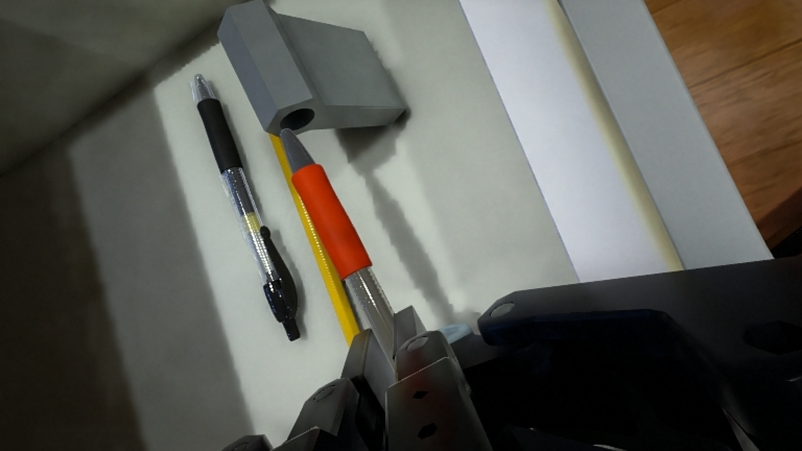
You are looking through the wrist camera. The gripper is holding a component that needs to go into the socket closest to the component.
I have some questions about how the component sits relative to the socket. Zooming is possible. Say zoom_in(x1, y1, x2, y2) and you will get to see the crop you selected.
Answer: zoom_in(220, 100, 370, 250)
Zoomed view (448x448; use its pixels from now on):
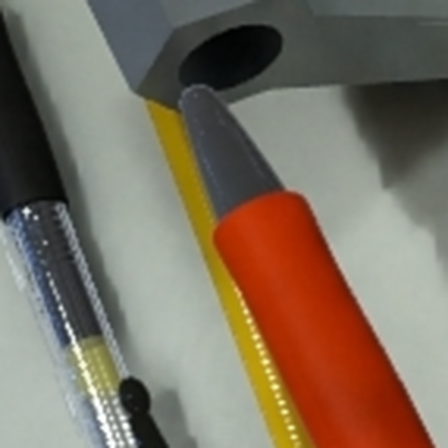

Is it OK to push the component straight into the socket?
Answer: No. Shift the component 5.5 mm right and 2.3 mm towards the camera. Then slide it straight in.
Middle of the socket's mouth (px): [231, 59]
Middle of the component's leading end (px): [194, 93]
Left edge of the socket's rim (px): [180, 82]
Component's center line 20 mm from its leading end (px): [268, 239]
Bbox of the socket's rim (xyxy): [178, 23, 283, 92]
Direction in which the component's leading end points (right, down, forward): [-0.47, -0.86, 0.19]
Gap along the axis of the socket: 0.8 mm
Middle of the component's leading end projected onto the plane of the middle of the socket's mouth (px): [192, 88]
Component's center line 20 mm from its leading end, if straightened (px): [268, 241]
